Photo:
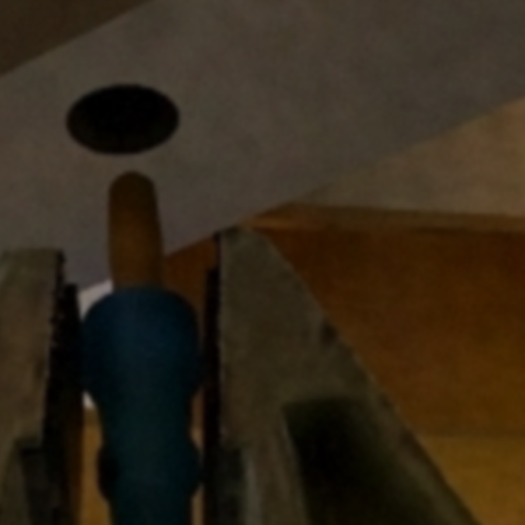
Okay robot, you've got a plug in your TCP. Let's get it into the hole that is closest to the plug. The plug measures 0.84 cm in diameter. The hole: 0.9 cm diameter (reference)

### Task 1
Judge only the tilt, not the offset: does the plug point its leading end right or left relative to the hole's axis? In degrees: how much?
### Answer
Right, 0.4°
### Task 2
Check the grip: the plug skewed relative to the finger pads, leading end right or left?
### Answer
Left
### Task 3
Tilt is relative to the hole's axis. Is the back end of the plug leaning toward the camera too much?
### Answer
Yes
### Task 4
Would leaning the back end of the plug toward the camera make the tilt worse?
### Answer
Yes
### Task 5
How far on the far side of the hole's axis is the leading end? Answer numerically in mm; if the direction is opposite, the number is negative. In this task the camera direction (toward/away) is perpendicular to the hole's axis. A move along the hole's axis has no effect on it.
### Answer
-2
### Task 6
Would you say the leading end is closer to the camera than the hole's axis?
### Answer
Yes
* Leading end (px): [131, 179]
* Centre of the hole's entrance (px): [122, 120]
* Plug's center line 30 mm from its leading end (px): [150, 491]
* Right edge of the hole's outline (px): [179, 117]
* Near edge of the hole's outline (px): [120, 84]
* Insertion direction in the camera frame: [-0.08, -0.83, 0.55]
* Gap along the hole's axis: 7 mm
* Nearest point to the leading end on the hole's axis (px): [128, 193]
